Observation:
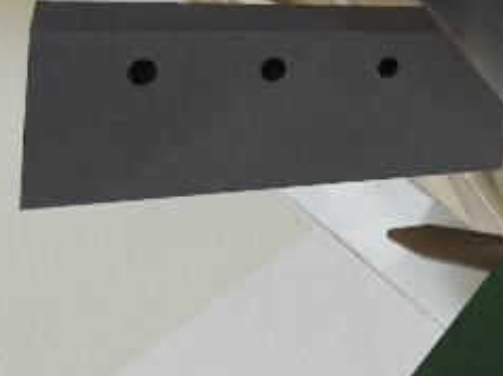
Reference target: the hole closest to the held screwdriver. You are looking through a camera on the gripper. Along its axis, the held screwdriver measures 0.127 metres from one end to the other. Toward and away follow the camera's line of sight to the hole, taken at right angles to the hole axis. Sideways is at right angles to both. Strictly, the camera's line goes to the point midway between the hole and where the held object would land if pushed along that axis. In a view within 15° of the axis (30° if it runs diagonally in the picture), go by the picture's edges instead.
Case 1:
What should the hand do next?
Swing the held screwdriver's rear end 24 deg left and 12 deg away from the camera, pivoting on its leading end. Move the held screwdriver 3 mm left and 2 mm away from the camera. Then push it straight in.
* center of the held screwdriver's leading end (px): [391, 234]
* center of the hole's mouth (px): [273, 69]
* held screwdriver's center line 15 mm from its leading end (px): [442, 244]
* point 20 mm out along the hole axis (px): [289, 97]
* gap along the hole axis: 93 mm
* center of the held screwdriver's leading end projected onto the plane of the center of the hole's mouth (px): [280, 56]
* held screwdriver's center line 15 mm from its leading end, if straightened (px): [421, 284]
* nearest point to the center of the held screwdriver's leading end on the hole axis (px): [380, 255]
